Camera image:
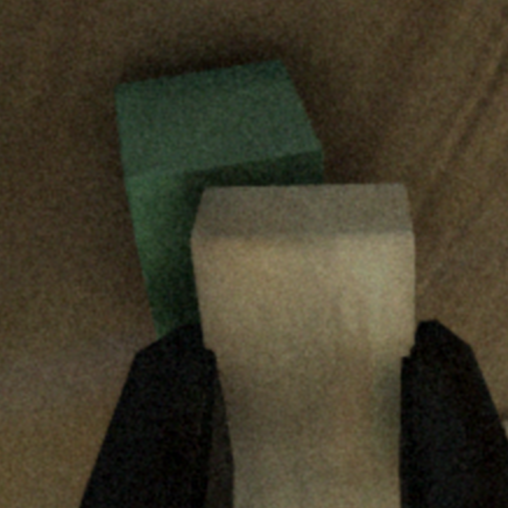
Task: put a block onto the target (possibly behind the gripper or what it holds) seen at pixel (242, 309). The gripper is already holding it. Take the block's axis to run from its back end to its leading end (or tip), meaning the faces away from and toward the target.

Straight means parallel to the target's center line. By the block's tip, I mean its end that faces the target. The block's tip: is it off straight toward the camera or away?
Away, by 12°.
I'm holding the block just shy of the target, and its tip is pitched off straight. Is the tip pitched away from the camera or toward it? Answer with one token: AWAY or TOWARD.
AWAY
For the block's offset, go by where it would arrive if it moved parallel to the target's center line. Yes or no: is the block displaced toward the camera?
No
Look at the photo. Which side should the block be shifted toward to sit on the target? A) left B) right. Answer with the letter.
A
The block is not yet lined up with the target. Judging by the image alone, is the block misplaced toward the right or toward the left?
Toward the right
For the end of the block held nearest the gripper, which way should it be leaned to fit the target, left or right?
right
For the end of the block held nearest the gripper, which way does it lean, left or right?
left
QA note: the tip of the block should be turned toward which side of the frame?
Left
